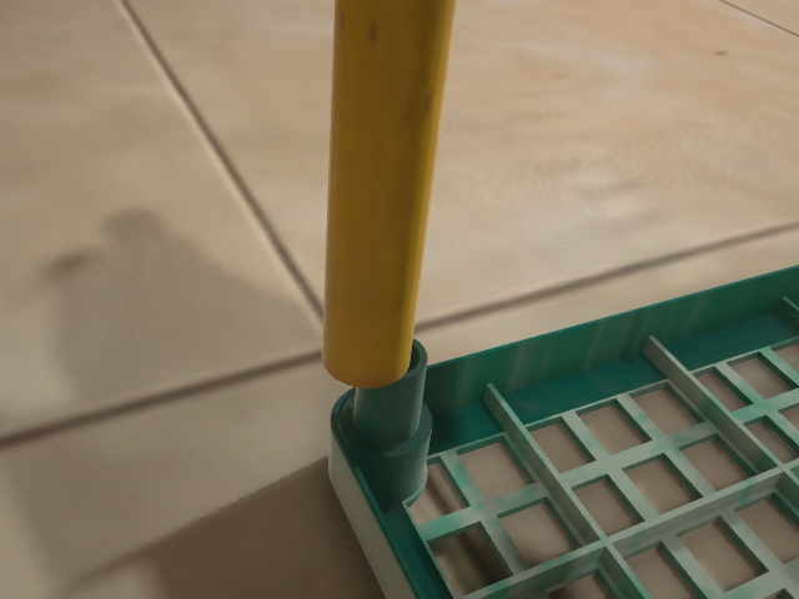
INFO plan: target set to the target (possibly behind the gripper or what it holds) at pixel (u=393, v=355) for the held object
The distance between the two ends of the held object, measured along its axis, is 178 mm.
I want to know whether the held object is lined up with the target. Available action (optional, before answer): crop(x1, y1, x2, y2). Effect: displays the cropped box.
crop(160, 110, 510, 460)
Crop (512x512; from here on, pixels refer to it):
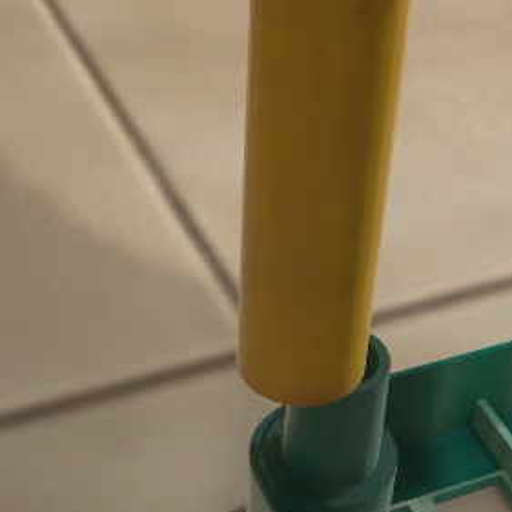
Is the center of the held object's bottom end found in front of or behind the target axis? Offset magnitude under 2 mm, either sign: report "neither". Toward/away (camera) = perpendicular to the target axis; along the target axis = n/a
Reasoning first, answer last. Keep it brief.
Bottom at (300, 361), target at (341, 358)
Gap along the axis ≈ 2.5 mm
Pushed straight on, it lands at (299, 373)
Its miss has a component of 19.2 px toward the viewer
Scale that way ≈ 4.49 px/mm
Offset = 19.2 / 4.49 = 4.3 mm
Final answer: in front
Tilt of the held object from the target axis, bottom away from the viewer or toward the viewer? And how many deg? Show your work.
If it were straight, the held object would be seen about 46° from end-on
It's seen about 48° from end-on
Its upper end leans 48 - 46 = 2° away from the viewer, so its bottom points toward the viewer
Final answer: 2° toward
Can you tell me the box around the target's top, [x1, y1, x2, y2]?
[292, 324, 390, 393]
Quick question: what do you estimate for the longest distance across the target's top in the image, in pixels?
99
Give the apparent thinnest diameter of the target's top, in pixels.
68
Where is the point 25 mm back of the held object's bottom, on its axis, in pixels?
(312, 228)
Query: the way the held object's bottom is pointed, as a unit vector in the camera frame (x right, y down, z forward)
[-0.09, 0.79, 0.61]
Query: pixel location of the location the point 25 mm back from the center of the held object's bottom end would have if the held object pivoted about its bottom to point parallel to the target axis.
(312, 231)
